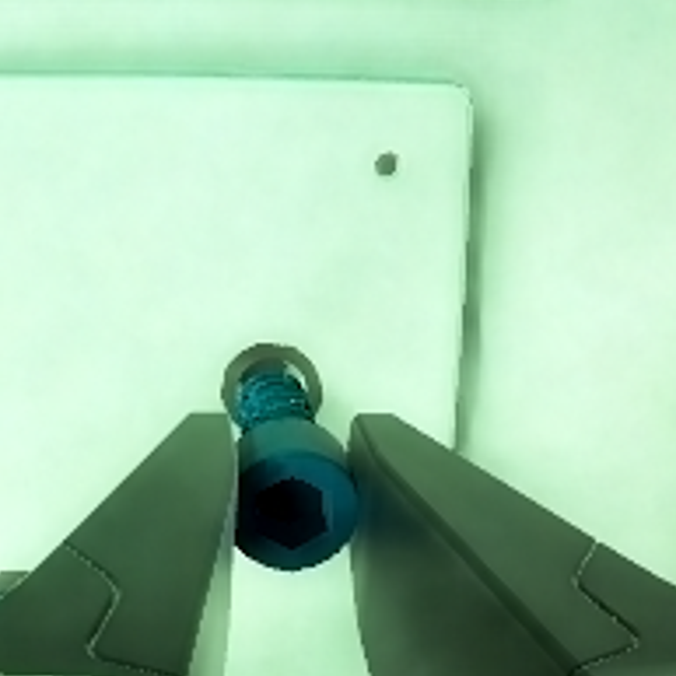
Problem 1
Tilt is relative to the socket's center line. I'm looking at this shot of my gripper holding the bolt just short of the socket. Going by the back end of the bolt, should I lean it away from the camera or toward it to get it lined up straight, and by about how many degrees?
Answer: Toward the camera, 6°
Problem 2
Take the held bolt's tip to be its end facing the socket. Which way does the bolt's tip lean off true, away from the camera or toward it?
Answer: Toward
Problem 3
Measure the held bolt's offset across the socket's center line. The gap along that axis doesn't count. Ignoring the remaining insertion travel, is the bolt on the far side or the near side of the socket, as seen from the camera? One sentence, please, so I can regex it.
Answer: It is on the near side.
